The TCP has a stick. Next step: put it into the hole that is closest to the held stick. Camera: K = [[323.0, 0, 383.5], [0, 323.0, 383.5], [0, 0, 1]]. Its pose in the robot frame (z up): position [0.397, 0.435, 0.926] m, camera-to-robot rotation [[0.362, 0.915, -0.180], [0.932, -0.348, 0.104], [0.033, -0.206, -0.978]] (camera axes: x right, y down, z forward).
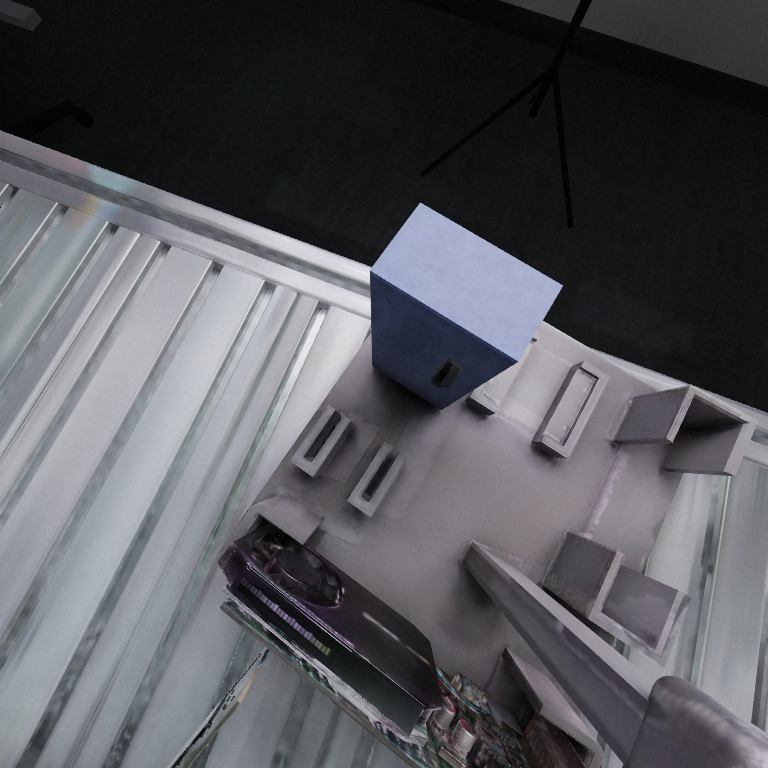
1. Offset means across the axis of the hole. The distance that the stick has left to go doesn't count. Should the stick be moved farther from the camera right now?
No
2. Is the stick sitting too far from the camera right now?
Yes
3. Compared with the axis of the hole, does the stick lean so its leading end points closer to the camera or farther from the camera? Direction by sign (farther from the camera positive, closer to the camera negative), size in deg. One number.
-9
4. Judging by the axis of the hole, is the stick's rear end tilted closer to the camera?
No
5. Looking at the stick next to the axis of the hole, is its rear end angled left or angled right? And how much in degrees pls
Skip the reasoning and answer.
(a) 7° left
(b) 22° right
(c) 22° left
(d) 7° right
a
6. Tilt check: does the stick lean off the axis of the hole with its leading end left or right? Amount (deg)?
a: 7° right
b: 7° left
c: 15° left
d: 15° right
a
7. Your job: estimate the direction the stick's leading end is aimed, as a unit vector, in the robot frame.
[-0.48, 0.86, 0.16]
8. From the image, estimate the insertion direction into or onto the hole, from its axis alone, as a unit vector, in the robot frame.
[-0.58, 0.81, 0.00]
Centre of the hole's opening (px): (445, 376)
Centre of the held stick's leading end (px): (260, 664)
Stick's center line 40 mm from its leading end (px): (189, 751)
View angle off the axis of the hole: 72°
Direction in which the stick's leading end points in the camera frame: [0.64, -0.77, 0.02]
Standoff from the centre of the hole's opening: 130 mm
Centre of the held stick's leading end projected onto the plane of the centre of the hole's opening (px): (443, 376)
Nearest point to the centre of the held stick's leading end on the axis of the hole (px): (260, 669)
